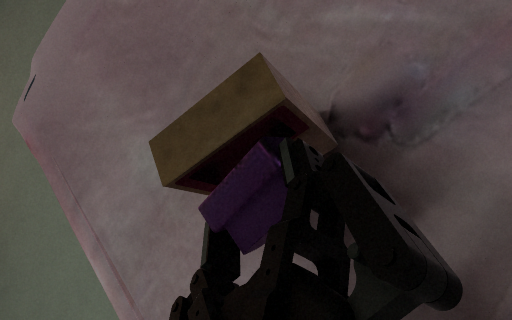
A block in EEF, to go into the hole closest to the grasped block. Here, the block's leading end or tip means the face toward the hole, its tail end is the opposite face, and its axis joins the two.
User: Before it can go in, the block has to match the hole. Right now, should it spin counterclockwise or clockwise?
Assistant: clockwise

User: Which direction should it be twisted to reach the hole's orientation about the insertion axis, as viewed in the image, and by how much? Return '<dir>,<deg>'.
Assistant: clockwise,11

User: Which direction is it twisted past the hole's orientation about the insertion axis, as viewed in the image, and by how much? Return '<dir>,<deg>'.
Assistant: counterclockwise,11

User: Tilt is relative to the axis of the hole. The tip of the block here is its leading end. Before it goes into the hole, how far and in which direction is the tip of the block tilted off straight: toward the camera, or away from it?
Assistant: 5° toward the camera

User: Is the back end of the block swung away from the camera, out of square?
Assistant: Yes

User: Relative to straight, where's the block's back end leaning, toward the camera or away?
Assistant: It's leaning away from the camera.

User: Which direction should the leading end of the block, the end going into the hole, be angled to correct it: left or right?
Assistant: right

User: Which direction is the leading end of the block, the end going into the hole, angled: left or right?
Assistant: left

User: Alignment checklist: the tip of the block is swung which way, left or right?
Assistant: left

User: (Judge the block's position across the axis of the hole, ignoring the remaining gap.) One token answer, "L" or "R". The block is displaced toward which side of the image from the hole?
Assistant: L

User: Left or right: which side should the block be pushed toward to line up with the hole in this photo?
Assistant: right

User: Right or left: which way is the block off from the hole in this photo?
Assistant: It's off to the left.
